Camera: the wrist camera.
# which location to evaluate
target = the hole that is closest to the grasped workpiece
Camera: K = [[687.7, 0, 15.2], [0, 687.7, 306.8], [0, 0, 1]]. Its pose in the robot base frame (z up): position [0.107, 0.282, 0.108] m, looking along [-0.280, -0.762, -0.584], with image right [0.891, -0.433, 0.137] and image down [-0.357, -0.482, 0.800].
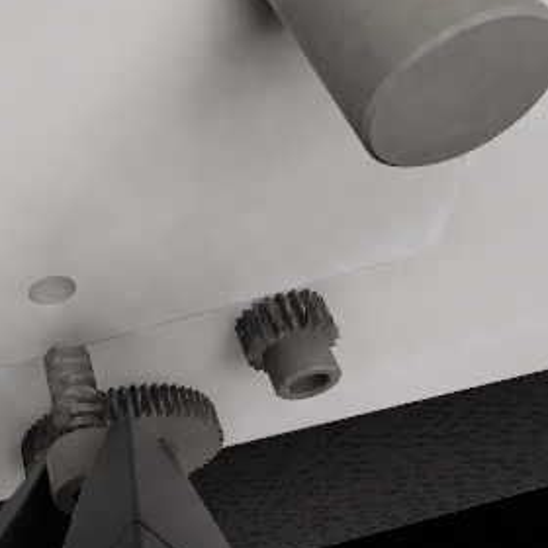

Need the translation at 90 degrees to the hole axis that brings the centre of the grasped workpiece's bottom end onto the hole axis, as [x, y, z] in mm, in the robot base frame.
[0.0, 0.0, 0.0]
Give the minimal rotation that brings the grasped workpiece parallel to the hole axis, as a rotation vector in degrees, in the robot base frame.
[11, -3, 0]
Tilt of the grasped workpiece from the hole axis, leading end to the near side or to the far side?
far side
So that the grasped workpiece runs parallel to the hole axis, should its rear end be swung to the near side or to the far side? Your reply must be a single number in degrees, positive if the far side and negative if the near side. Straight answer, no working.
+11
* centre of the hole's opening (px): (52,291)
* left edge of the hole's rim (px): (29,296)
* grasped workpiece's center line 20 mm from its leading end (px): (86,449)
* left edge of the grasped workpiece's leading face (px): (43,362)
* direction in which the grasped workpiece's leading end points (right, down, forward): [-0.10, -0.67, 0.73]
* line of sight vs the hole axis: 54 degrees
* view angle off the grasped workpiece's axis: 48 degrees
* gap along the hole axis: 14.9 mm
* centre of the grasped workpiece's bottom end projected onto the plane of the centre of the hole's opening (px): (52,291)
